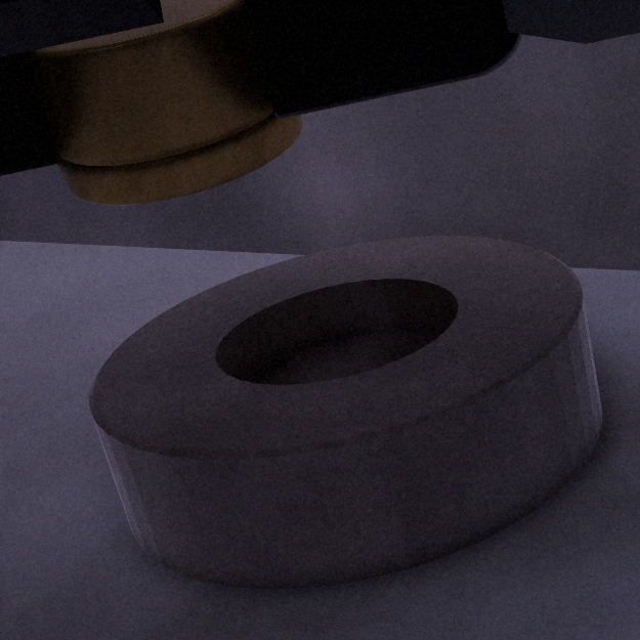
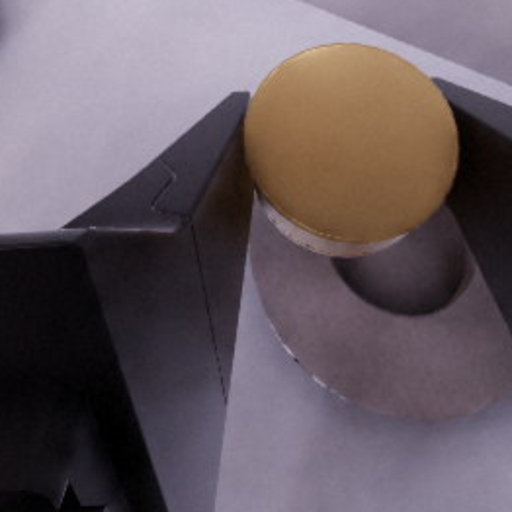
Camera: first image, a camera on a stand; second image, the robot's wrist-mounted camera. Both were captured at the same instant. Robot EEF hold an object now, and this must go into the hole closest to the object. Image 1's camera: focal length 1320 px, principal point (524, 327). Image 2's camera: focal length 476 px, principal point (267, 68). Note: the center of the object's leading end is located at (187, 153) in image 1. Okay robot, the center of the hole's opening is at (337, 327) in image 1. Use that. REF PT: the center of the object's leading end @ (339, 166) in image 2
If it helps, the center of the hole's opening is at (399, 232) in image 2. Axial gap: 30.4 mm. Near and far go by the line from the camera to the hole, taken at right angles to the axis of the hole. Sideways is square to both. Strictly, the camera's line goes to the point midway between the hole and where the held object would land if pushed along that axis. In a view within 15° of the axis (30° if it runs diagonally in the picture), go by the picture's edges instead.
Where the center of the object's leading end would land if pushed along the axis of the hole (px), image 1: (237, 327)
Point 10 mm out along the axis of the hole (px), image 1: (323, 270)
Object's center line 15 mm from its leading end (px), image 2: (345, 145)
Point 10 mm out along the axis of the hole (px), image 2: (407, 222)
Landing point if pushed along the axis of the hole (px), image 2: (329, 207)
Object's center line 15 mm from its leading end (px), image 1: (157, 63)

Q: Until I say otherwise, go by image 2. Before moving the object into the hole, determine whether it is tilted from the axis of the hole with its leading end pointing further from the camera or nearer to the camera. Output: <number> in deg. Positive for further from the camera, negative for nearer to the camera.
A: 6

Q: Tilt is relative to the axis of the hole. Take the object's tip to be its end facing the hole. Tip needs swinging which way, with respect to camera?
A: Toward the camera.

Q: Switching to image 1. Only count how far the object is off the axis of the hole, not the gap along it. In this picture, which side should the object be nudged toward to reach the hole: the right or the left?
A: It should be nudged toward the right.

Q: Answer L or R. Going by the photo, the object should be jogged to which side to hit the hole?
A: R
